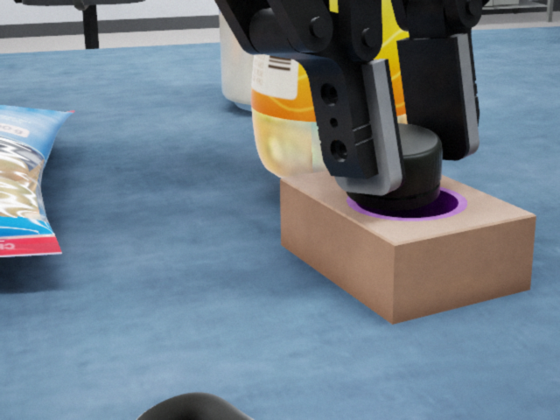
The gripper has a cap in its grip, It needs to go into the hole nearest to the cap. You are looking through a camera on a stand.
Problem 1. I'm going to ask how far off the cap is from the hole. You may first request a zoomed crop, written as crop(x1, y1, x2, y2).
crop(250, 60, 500, 310)
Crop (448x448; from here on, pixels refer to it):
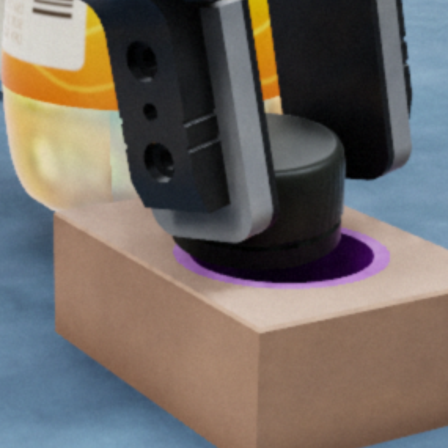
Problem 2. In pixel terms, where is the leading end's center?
(255, 233)
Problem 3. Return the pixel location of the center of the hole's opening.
(280, 252)
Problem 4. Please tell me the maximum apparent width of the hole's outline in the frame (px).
185 px
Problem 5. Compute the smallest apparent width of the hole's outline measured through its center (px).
59 px
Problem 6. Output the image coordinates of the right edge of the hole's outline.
(374, 254)
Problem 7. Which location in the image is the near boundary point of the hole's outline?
(280, 283)
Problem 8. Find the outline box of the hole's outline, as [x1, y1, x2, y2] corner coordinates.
[189, 224, 374, 283]
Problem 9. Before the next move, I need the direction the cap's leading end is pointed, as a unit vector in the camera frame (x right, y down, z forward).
[0.04, 0.89, 0.45]
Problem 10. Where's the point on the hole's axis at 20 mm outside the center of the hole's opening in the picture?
(284, 138)
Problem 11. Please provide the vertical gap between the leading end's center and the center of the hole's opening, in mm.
2.1 mm
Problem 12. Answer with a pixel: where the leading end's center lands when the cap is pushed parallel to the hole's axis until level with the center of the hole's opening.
(255, 244)
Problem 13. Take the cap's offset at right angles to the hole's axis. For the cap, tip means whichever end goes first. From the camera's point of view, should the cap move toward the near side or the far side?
Toward the near side.
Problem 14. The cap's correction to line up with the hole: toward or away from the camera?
Toward
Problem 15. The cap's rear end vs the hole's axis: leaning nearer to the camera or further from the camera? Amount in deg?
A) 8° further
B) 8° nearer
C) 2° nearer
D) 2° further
B
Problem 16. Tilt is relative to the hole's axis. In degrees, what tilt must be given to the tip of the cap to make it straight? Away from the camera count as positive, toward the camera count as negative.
-8°
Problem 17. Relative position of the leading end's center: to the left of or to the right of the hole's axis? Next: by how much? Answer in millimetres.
Left, 4.4 mm
